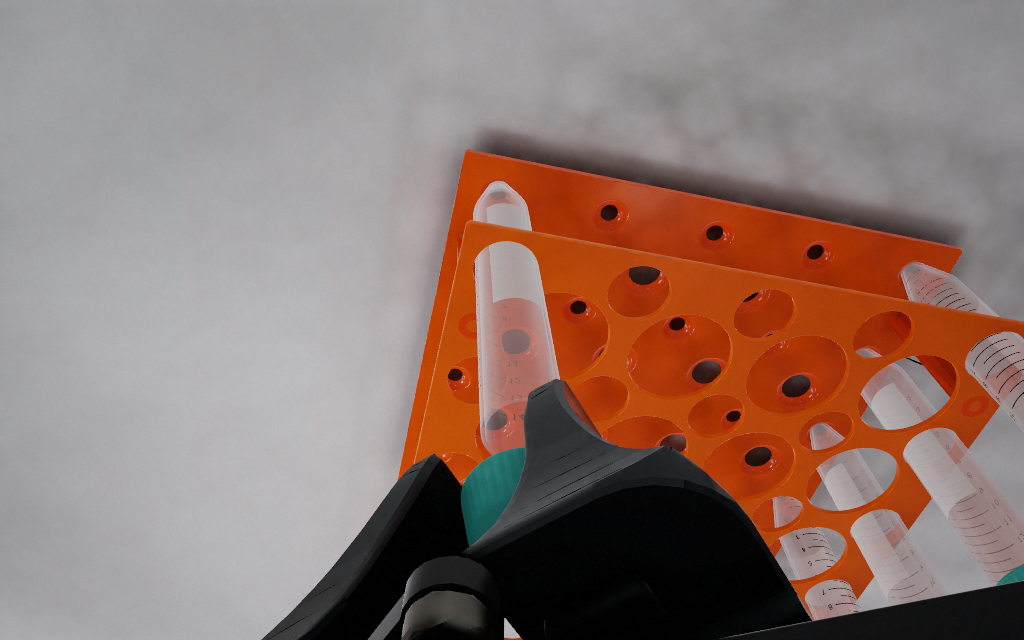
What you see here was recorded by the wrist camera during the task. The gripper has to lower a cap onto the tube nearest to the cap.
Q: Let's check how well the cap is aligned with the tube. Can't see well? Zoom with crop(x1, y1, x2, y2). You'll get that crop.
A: crop(420, 330, 670, 580)
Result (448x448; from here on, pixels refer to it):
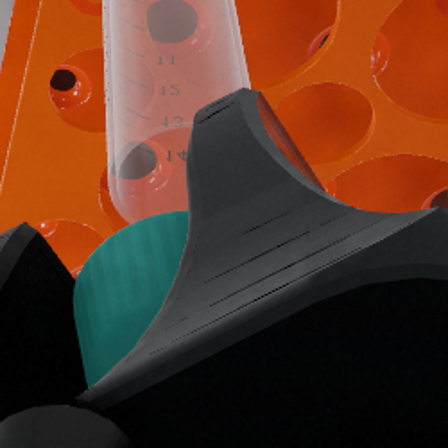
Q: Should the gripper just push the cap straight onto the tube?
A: No. Swing the cap's back end 4.5° left, pivoting on its leading end. Move the cap 0.18 cm right and 0.20 cm toward the camera. Then guide it straight on.
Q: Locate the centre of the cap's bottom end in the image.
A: (179, 290)
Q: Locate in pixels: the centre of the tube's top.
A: (187, 182)
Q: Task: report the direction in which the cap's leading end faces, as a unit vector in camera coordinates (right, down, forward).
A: [-0.13, -0.52, 0.85]
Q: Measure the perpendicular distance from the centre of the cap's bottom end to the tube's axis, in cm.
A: 0.27
